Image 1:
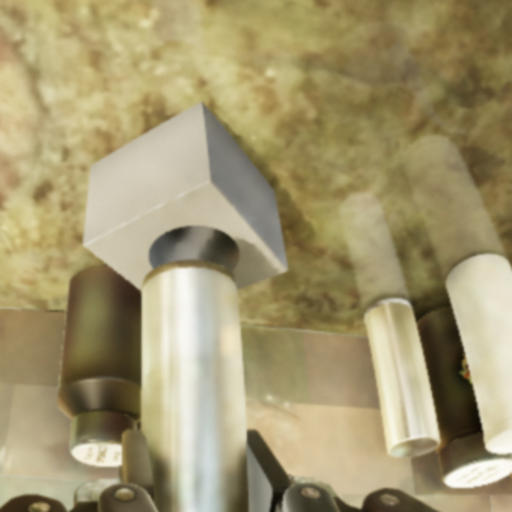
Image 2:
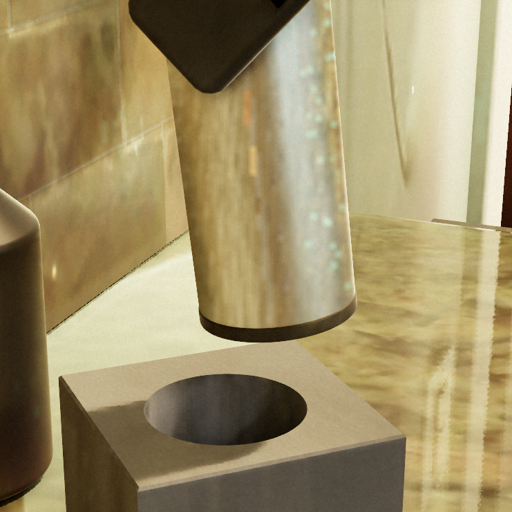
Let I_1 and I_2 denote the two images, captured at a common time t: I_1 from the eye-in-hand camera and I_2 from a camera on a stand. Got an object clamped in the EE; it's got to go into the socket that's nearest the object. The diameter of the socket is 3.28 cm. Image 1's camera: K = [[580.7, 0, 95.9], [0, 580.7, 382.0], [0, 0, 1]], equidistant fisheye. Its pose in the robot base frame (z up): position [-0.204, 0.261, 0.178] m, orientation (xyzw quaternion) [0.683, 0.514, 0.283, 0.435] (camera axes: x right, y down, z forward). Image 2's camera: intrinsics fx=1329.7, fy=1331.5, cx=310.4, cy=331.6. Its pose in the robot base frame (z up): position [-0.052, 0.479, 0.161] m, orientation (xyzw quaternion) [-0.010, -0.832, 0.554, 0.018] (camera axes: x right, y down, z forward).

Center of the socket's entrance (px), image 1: (194, 256)
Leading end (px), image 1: (189, 285)
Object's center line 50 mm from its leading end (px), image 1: (194, 435)
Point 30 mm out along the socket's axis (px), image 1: (197, 327)
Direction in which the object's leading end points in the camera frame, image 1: [0.03, -0.93, 0.36]
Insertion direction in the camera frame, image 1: [0.06, -0.89, 0.46]
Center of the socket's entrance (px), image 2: (225, 407)
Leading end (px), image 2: (278, 312)
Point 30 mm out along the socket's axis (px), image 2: (225, 267)
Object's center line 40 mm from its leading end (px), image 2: (255, 111)
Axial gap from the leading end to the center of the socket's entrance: 21 mm
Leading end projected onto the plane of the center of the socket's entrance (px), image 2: (277, 406)
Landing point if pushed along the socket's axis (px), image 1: (187, 238)

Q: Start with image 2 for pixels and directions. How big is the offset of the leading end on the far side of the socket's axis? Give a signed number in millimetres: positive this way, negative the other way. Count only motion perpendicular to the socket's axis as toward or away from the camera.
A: 0

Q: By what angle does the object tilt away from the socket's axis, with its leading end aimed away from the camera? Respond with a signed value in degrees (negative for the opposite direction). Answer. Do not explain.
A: -0.5

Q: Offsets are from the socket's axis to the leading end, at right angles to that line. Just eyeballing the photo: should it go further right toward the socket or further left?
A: It should go further left.

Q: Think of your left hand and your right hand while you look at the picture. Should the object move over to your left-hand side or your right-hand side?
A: It should move over to the left-hand side.

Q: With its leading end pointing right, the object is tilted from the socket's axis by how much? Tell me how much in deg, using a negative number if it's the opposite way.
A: +6.6

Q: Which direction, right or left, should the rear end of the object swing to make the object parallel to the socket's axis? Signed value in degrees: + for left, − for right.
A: -6.6

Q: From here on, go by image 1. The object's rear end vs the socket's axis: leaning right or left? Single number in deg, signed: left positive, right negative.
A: -0.5

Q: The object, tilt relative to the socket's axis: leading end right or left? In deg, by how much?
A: Left, 0.5°
